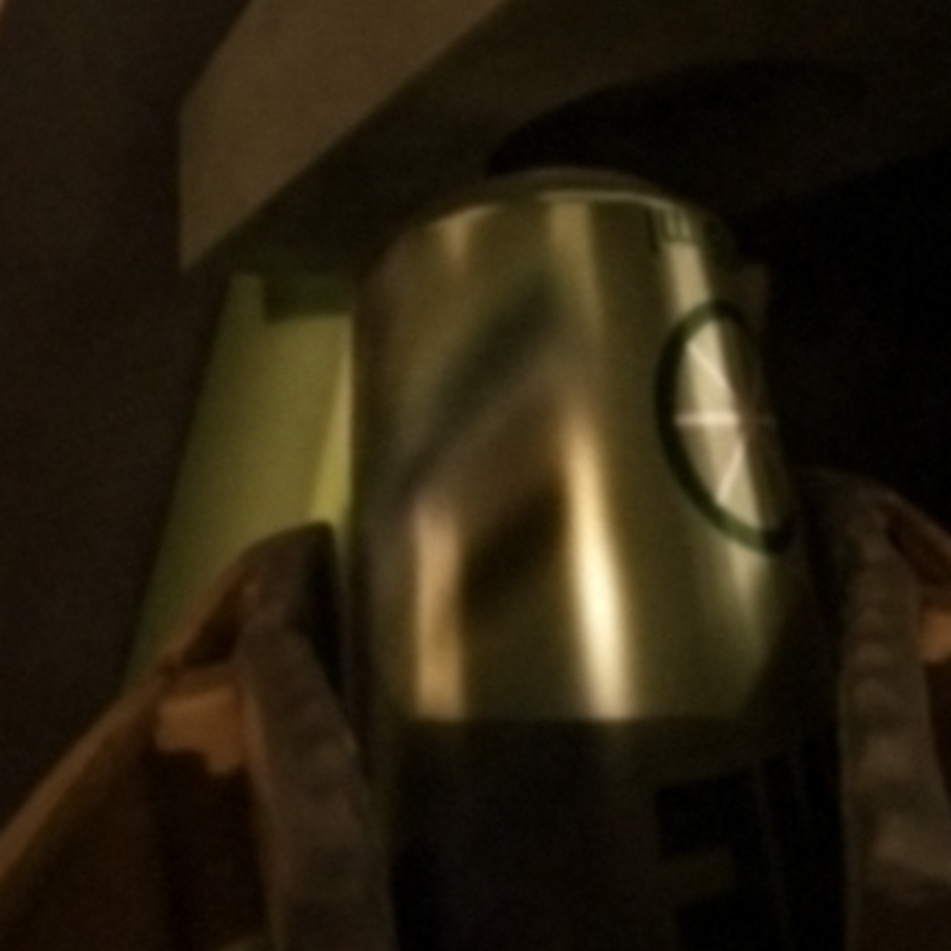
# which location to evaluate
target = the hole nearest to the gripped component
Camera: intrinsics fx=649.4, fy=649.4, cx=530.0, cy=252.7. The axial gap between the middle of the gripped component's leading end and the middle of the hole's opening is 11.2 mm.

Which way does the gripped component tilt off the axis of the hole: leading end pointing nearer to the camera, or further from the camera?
Further
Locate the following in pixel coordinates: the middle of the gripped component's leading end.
[538, 232]
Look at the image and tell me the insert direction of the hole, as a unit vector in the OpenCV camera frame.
[-0.12, -0.97, 0.22]
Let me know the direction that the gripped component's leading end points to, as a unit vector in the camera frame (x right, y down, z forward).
[-0.10, -0.93, 0.36]
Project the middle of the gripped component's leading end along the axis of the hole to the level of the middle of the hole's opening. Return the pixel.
[530, 174]
